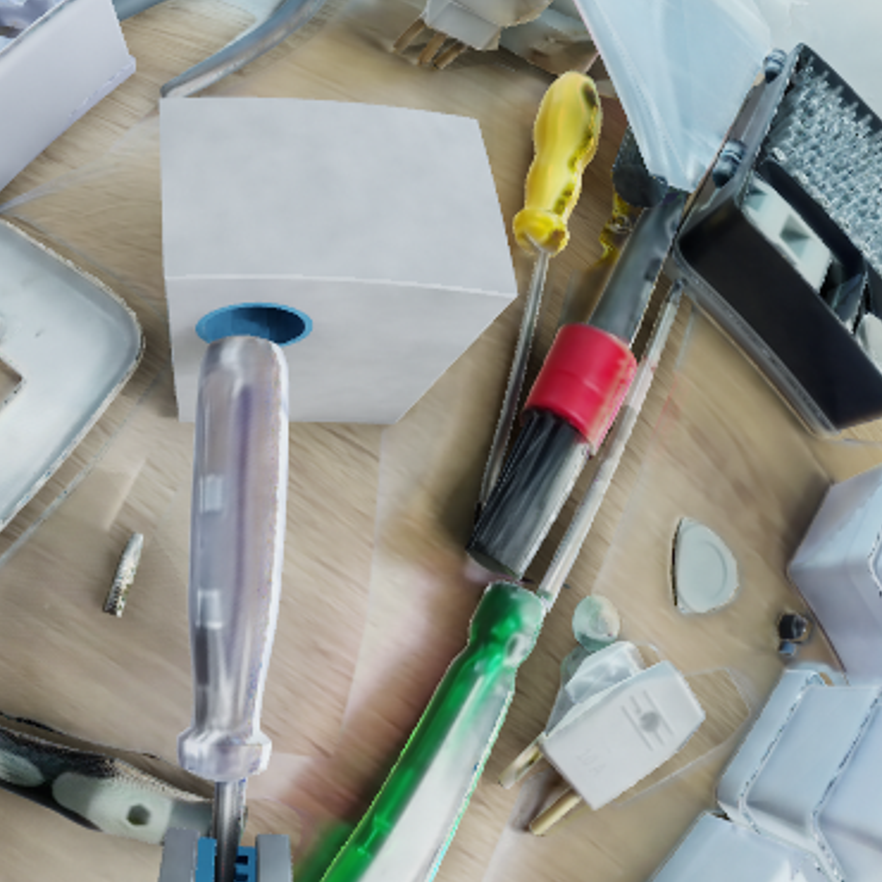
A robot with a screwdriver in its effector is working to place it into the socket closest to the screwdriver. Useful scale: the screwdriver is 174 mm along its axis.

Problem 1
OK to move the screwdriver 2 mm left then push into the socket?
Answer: Not yet. That move goes the wrong way. Swing the screwdriver's back end 4° right, pivoting on its leading end. Move the screwdriver 2 mm right. Then slide it straight in.
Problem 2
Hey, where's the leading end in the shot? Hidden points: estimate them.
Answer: [244, 345]
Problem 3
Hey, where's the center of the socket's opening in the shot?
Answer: [254, 328]
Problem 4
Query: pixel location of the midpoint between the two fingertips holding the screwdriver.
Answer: [224, 872]
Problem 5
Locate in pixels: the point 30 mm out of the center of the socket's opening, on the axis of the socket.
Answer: [262, 476]
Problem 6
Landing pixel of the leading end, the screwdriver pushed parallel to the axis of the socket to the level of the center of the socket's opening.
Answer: [243, 328]
